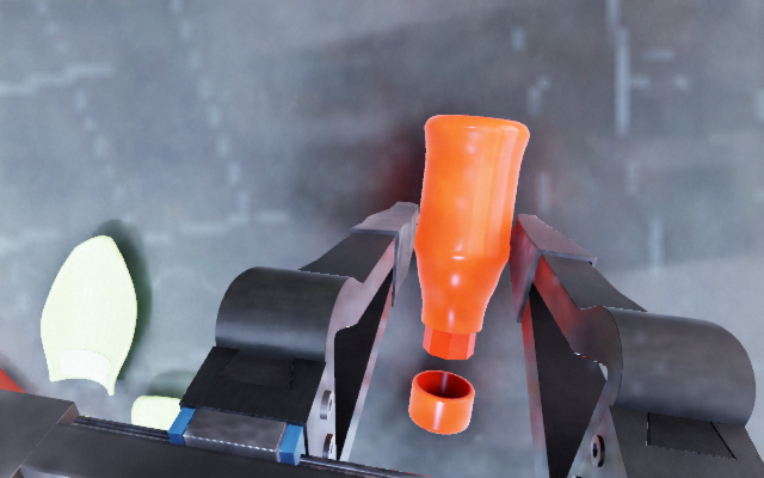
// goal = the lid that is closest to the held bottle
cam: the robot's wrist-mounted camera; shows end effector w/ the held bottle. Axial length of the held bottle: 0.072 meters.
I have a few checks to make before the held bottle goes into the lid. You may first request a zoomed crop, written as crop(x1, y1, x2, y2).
crop(270, 158, 590, 478)
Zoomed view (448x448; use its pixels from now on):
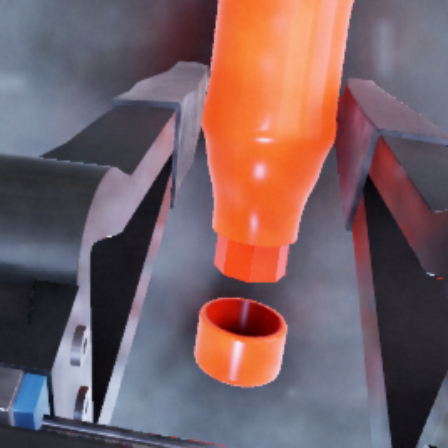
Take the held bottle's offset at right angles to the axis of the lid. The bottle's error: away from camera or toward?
Toward the camera.
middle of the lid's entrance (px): (243, 317)
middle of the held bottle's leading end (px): (249, 269)
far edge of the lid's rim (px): (246, 300)
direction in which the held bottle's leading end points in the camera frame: [-0.10, 0.98, 0.17]
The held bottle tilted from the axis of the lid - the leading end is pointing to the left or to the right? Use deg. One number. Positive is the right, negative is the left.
1
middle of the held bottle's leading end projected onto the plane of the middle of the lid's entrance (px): (241, 321)
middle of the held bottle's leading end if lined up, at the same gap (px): (251, 265)
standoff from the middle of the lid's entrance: 12.9 mm
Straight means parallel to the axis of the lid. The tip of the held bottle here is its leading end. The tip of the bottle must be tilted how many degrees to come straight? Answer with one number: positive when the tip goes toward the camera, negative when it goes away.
-2°
